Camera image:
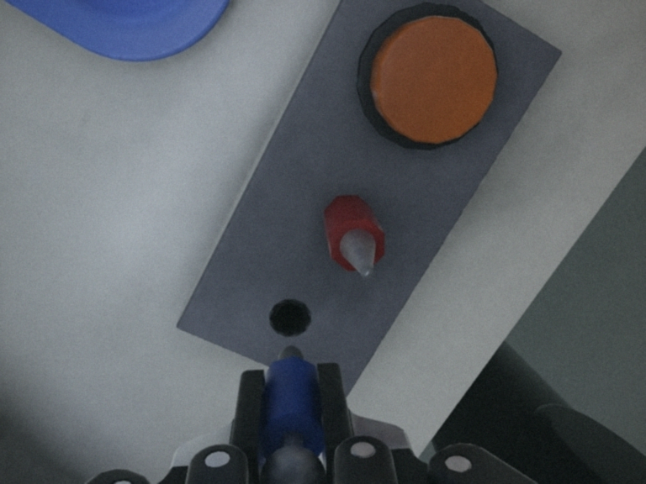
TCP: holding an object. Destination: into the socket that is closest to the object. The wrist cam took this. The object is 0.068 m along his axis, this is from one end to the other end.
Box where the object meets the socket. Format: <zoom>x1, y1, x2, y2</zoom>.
<zoom>200, 300, 350, 450</zoom>
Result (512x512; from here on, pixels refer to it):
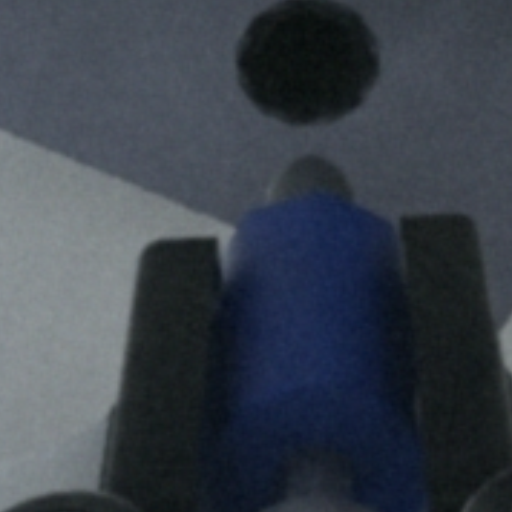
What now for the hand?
Tilt the object's rear end 2° away from the camera, pivoting on its leading end. Then push it straight in.
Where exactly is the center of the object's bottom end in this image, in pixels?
(310, 177)
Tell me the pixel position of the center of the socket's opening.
(308, 62)
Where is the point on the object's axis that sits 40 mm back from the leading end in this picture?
(315, 432)
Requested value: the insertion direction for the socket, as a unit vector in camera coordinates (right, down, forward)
[-0.07, -0.33, 0.94]
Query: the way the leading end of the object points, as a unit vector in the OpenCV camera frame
[-0.06, -0.30, 0.95]
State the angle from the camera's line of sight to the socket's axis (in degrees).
27°
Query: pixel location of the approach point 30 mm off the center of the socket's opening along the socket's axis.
(312, 212)
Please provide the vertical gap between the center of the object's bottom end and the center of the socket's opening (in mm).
23.7 mm
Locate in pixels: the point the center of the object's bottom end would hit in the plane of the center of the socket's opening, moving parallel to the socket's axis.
(307, 63)
